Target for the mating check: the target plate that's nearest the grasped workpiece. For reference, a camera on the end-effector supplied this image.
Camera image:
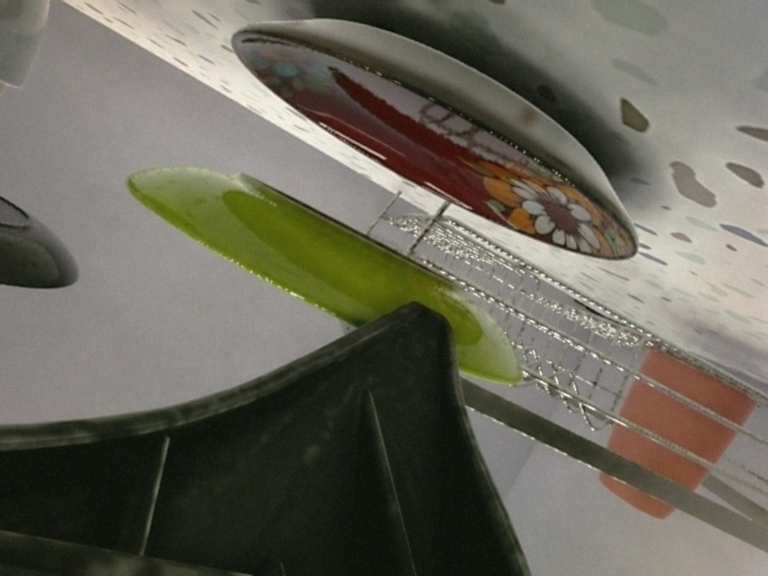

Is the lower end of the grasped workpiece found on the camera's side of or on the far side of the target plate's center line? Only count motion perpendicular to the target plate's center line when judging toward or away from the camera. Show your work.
Leading end at (355, 231), target plate at (429, 161)
Gap along the axis ≈ 36.0 mm
Pushed straight in, it lands at (402, 142)
Its miss has a component of 3.8 px towards the camera
Scale that way ≈ 0.47 px/mm
Offset = 3.8 / 0.47 = 8.1 mm
Answer: camera's side
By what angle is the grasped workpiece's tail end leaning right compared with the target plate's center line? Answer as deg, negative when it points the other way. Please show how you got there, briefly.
Leading end at (355, 231)
10 mm back along its center line: (343, 255)
If it were straight, that would be at (343, 255)
The difference has a component of 0.2 px right
At about 2.76 px/mm, that's 0.2 / 2.76 = 0.1 mm
Its tail end leans asin(0.1 / 10) = 1° that way, so its leading end points left
Answer: 1
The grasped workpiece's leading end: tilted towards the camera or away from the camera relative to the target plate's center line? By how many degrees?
1° towards
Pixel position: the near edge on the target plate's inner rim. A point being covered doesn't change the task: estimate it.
(461, 118)
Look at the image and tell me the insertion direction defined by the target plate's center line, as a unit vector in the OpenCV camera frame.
[0.47, -0.88, -0.06]
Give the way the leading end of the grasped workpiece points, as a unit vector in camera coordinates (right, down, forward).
[0.46, -0.88, -0.08]
